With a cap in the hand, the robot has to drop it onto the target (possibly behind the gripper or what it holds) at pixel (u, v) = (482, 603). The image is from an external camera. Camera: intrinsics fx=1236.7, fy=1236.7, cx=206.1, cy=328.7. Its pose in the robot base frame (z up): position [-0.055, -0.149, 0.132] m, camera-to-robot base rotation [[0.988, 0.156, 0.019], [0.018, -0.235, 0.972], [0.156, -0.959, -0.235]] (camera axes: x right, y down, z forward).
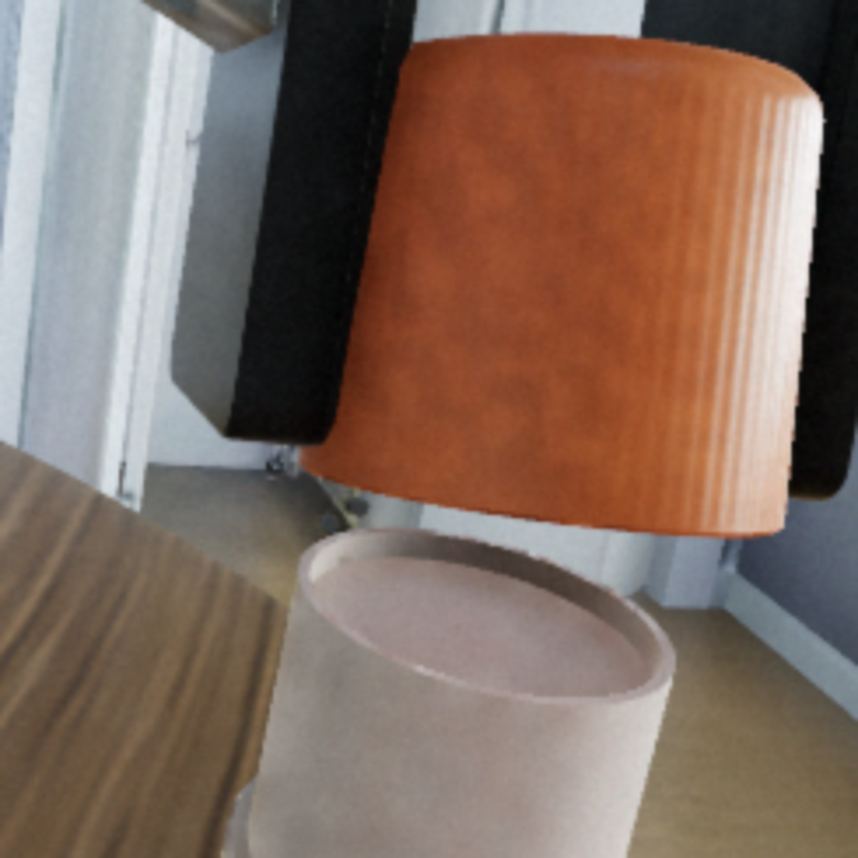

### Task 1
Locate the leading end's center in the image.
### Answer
(528, 492)
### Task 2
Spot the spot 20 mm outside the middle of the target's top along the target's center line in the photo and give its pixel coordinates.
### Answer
(551, 302)
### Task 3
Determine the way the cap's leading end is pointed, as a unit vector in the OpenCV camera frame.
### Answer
[-0.11, 0.99, 0.00]
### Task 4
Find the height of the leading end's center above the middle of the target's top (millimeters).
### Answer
9.0 mm
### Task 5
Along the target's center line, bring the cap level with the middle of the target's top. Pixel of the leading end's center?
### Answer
(497, 627)
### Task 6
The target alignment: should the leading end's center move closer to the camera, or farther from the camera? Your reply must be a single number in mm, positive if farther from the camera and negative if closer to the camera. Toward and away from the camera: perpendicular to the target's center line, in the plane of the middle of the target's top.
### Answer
3.1
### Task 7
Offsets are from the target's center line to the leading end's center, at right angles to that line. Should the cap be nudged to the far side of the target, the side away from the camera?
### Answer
Yes
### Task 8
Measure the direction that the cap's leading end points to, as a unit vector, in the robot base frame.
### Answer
[0.05, -0.23, -0.97]
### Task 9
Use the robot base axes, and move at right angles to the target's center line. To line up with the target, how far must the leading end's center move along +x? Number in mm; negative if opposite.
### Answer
-0.3
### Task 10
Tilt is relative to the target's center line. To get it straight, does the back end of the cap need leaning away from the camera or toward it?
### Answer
Toward the camera
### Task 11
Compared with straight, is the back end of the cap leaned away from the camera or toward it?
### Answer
Away from the camera
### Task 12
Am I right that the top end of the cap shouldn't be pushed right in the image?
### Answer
No
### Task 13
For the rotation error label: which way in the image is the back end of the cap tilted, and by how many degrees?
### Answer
Left, 6.7°
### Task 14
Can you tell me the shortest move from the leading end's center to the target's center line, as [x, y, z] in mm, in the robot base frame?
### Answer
[-0.3, 3.3, 0.0]
